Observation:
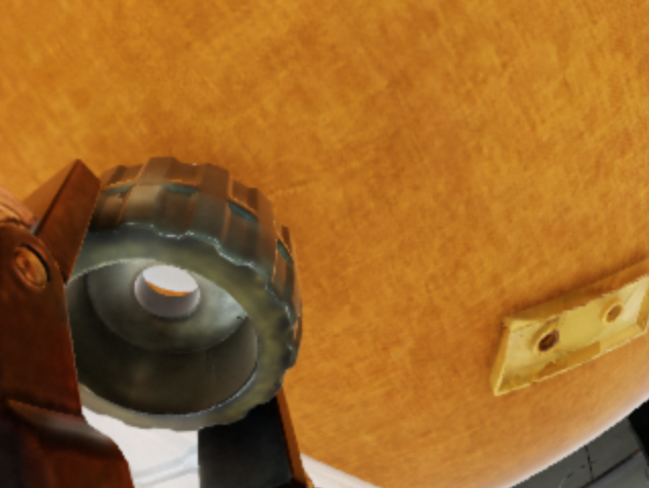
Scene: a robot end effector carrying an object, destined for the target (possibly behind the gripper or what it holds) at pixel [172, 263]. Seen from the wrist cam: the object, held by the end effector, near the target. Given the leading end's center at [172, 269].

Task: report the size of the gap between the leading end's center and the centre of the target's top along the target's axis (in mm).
2.3 mm
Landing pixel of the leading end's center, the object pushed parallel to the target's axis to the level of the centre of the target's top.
[174, 264]
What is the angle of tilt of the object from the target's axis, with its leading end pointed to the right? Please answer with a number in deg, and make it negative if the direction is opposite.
-1
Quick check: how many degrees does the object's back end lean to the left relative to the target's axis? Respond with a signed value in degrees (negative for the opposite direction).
-1
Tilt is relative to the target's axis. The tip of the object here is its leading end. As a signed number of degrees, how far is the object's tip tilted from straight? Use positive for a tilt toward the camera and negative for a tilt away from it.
-3°
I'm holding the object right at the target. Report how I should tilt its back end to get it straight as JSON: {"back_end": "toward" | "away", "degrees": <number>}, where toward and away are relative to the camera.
{"back_end": "away", "degrees": 3}
